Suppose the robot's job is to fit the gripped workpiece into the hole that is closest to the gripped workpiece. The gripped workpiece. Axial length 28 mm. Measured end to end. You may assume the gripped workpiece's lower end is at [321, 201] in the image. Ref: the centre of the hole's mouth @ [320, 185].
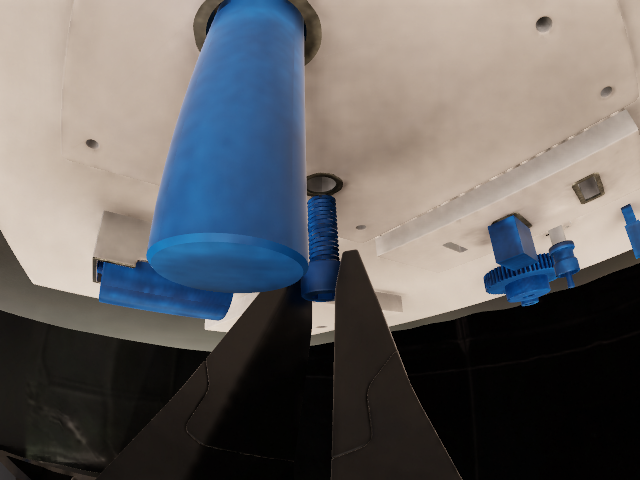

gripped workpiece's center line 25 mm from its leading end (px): [325, 285]
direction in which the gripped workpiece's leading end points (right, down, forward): [-0.04, -0.92, 0.39]
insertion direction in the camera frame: [-0.04, -0.91, 0.41]
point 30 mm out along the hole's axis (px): [325, 290]
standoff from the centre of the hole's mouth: 2 mm
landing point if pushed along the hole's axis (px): [321, 194]

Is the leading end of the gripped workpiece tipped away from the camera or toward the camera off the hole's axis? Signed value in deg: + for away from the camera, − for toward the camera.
-1

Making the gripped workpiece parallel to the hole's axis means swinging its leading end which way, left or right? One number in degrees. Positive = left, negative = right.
0

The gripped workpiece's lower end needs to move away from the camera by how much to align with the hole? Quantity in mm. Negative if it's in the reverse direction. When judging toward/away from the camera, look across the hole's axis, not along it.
-5

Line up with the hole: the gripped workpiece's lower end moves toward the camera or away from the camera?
toward
